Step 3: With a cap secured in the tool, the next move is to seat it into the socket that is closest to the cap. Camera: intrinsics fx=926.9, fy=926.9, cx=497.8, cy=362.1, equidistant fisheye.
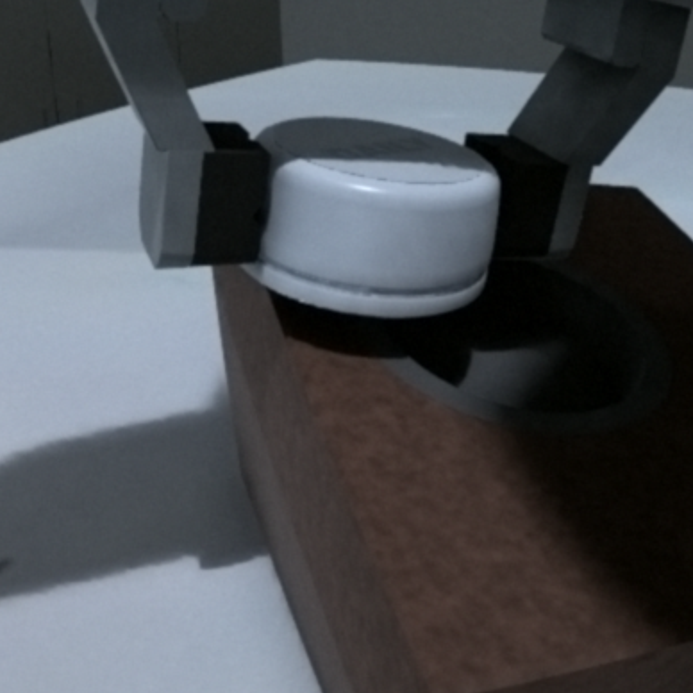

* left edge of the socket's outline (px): (379, 287)
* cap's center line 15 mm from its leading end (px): (374, 171)
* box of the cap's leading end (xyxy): [232, 214, 482, 319]
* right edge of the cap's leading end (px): (483, 287)
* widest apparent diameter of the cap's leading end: 254 px
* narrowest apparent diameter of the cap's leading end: 98 px
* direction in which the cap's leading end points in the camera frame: [-0.21, 0.87, 0.45]
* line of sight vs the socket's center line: 59.2 degrees
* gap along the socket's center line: 5.4 mm
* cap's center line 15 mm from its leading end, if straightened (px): (377, 176)
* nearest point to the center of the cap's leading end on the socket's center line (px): (523, 295)
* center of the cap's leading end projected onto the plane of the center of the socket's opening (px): (353, 289)

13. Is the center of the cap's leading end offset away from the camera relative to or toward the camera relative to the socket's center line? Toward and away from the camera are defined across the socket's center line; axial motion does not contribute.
toward

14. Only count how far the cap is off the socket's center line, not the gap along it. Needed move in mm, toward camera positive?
-2.7 mm

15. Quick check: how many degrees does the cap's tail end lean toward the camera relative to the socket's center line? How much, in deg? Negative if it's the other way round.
-7.0

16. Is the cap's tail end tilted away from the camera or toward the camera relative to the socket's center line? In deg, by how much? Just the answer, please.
away, 7.0 degrees

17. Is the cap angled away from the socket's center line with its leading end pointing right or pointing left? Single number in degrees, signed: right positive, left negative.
2.8

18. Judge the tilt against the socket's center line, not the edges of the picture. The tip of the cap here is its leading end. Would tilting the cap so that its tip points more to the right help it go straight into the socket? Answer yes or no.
no
